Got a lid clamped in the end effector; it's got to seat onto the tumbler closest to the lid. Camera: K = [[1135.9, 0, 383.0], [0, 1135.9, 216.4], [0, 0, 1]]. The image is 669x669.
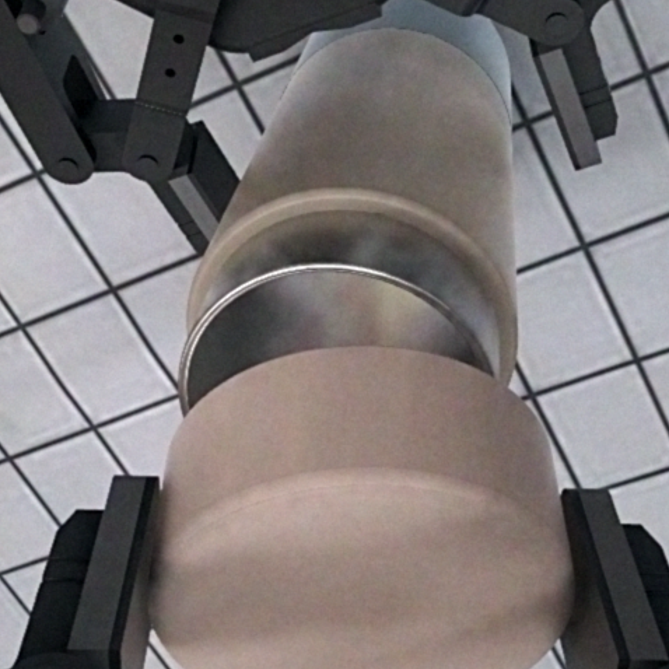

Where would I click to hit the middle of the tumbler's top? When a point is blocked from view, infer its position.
[336, 404]
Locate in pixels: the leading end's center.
[360, 478]
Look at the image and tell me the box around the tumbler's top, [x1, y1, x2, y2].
[176, 263, 498, 529]
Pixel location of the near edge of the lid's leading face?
[394, 344]
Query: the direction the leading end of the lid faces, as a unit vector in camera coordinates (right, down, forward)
[-0.03, -0.63, 0.78]
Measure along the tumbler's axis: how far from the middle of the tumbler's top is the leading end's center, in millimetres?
13.2 mm
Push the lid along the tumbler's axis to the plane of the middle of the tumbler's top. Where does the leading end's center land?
[368, 429]
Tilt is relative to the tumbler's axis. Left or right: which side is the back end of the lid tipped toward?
Right
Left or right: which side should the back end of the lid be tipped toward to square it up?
Left
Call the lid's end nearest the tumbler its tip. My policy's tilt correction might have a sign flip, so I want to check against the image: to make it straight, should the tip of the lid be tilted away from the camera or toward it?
The tip should be tilted away from the camera.
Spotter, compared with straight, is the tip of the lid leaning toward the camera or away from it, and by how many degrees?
Toward the camera, 11°
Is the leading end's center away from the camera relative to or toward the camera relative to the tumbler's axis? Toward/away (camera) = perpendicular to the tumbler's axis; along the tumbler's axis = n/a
away
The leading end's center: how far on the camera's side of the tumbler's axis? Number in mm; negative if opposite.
-4.0
